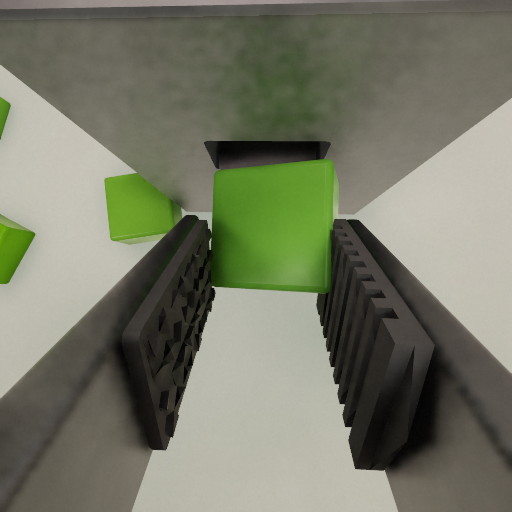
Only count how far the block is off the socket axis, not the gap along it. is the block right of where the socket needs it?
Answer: yes
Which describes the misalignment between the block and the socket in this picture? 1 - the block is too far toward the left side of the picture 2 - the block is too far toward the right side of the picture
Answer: 2
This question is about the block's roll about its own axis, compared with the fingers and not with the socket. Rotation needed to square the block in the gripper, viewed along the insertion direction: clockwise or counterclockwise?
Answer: Clockwise
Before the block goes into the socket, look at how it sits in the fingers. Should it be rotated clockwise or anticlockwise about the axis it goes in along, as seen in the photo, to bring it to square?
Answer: It should be rotated clockwise.
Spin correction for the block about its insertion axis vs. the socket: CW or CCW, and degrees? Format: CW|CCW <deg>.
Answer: CW 18
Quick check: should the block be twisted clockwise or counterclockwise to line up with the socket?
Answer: clockwise
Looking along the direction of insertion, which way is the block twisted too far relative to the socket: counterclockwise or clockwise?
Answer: counterclockwise
